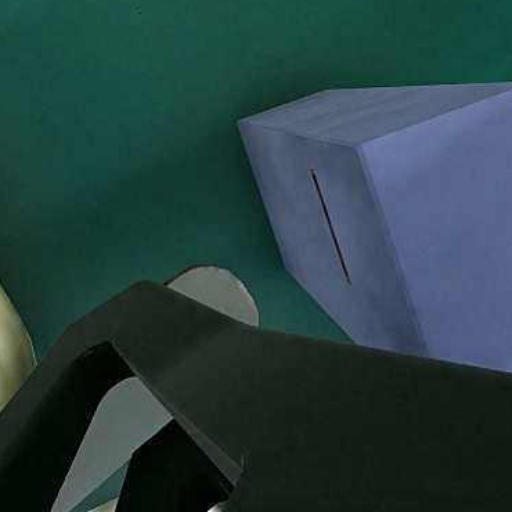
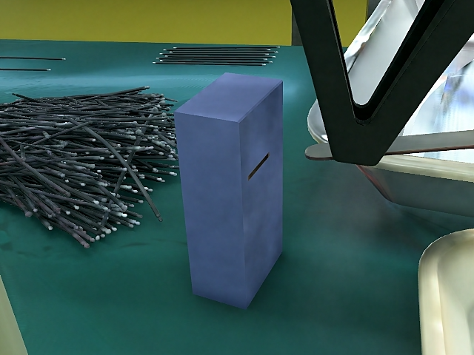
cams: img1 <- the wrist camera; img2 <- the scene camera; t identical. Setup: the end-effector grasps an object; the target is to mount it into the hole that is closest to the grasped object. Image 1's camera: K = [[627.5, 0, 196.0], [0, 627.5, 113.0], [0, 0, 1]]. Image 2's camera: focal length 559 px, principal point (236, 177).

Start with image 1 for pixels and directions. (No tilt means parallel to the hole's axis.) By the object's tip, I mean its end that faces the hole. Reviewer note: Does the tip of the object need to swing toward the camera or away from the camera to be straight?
The tip needs to swing 2° toward the camera.
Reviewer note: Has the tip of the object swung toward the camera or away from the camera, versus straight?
The tip has swung 2° away from the camera.
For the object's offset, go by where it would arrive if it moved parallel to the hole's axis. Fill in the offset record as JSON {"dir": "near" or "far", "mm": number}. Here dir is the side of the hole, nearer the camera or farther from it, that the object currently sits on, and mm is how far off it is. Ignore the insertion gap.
{"dir": "near", "mm": 6.9}
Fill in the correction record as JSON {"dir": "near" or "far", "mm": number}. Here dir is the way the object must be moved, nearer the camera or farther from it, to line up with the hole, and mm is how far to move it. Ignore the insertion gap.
{"dir": "far", "mm": 6.9}
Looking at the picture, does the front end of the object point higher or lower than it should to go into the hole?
higher
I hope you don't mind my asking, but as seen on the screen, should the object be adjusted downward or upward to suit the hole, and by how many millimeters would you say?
Upward, 4.1 mm
